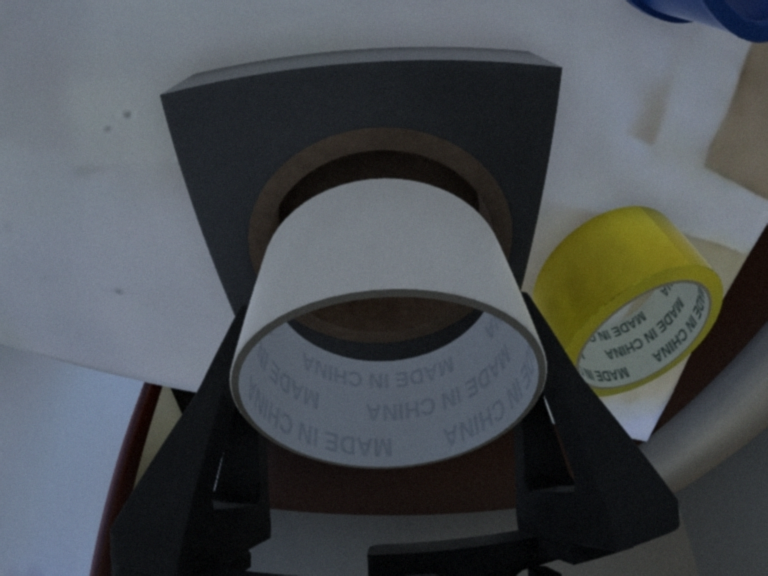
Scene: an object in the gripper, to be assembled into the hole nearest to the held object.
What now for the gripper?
It's lined up and straight, so push it straight in.
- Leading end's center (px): (383, 289)
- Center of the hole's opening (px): (381, 256)
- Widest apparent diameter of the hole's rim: 224 px
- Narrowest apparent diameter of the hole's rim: 181 px
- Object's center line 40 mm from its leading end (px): (389, 391)
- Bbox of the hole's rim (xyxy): [268, 150, 492, 331]
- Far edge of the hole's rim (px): (386, 331)
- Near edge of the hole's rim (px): (374, 150)
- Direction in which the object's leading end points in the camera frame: [-0.04, -0.66, 0.75]
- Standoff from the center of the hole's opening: 17 mm
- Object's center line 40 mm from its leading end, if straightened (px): (390, 392)
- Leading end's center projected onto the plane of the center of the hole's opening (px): (381, 257)
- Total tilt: 1°
